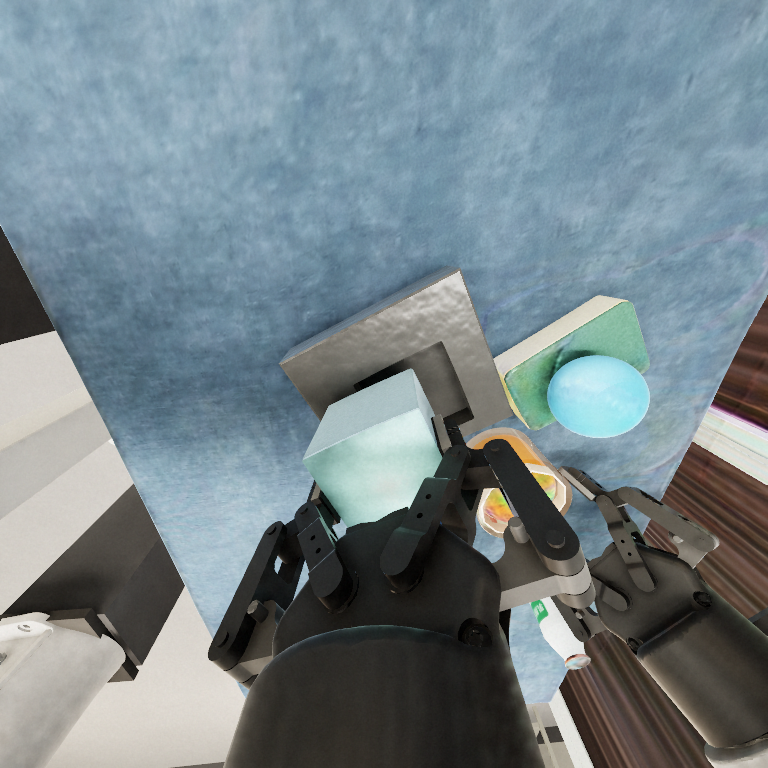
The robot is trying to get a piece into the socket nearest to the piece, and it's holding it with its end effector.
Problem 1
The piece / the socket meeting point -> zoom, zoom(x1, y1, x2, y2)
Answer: zoom(250, 260, 530, 540)
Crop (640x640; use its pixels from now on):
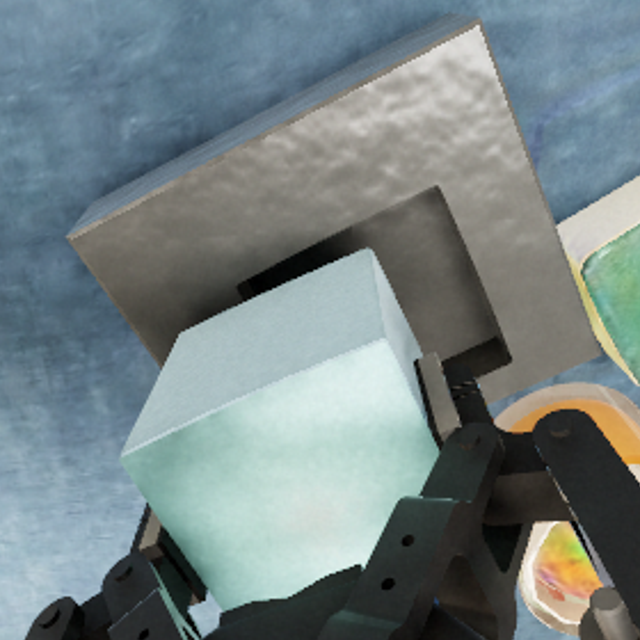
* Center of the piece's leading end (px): x=318, y=375
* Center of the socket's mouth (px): x=380, y=324
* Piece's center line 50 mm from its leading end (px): x=316, y=466
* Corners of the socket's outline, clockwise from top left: x=232, y=284, x=438, y=182, x=515, y=361, x=331, y=443
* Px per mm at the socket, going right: 2.8
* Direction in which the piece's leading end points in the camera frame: [0.03, -0.37, 0.93]
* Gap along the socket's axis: 13 mm
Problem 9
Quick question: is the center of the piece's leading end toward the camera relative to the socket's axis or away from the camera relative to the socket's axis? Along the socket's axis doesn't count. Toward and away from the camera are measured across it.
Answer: Away
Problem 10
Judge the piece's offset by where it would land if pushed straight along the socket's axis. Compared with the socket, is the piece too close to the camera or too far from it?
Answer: Too far
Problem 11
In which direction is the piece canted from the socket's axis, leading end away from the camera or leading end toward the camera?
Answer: Away
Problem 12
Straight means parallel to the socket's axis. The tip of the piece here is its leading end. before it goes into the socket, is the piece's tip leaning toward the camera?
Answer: no
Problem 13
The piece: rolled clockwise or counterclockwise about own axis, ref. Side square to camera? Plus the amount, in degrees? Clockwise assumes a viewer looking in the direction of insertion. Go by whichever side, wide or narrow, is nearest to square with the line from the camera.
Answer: Counterclockwise, 27°
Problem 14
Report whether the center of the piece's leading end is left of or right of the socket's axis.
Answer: Left
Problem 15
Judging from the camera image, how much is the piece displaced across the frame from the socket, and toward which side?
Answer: 25 mm toward the left
